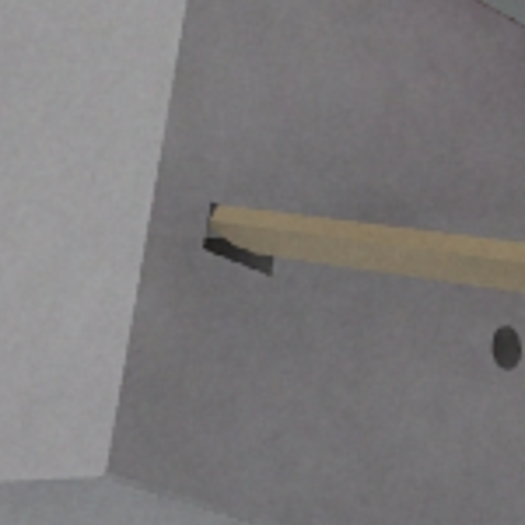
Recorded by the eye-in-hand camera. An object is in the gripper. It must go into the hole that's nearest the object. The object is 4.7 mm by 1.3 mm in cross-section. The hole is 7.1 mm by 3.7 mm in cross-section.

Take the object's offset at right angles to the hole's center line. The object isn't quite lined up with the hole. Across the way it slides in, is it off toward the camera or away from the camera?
toward

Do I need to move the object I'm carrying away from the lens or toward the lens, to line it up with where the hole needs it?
I need to move it away from the lens.

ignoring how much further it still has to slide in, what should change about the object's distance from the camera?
make it farther

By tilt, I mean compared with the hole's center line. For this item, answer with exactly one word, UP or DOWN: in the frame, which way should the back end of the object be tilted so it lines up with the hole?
UP

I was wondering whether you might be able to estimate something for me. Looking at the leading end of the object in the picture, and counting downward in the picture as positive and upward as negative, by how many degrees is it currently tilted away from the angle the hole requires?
-9°

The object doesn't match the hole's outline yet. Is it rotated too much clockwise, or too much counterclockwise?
It's rotated too much clockwise.

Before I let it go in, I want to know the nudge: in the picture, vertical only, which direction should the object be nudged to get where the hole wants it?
Down

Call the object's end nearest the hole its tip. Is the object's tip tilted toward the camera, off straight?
No.

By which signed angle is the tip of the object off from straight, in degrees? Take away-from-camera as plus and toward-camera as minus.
+10°
